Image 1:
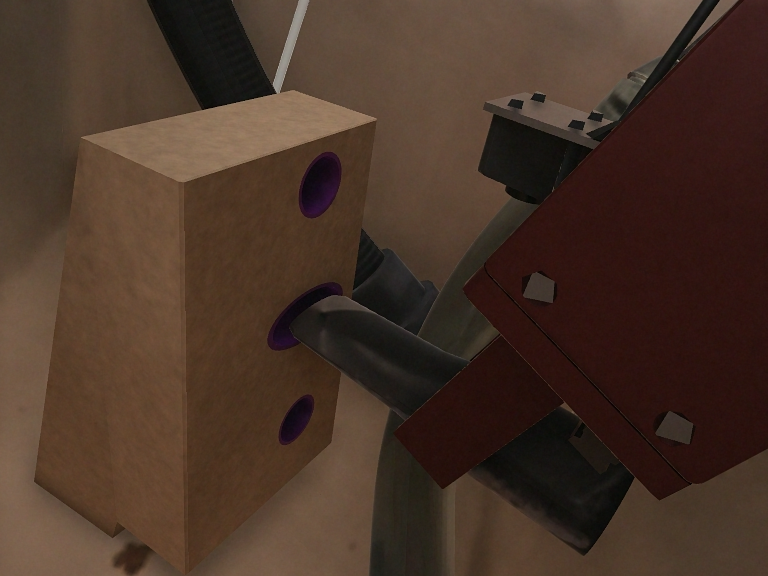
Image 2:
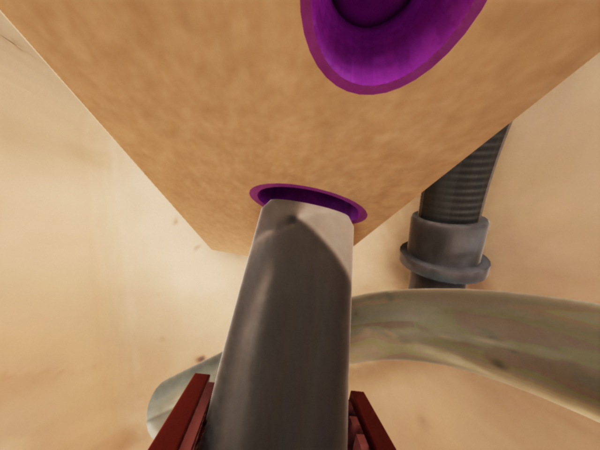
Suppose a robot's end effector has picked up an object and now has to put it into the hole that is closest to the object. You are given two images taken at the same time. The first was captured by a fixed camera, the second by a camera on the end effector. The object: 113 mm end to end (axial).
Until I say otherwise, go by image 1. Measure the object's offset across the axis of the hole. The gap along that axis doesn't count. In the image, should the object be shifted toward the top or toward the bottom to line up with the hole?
Toward the bottom
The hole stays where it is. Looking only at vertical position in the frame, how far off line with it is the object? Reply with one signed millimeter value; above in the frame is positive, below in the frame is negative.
+2.3 mm
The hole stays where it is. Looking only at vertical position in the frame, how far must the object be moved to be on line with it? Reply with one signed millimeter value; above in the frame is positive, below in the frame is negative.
-2.3 mm
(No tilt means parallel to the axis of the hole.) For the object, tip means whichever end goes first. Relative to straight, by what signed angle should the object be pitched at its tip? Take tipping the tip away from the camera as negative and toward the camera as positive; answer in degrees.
-4.6°
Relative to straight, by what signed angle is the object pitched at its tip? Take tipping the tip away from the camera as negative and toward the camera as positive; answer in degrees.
+4.6°
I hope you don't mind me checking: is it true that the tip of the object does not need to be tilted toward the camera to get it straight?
Yes
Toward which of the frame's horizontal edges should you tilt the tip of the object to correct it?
Toward the bottom edge
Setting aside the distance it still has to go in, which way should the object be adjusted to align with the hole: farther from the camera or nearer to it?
Farther
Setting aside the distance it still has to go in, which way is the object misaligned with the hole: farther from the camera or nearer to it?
Nearer
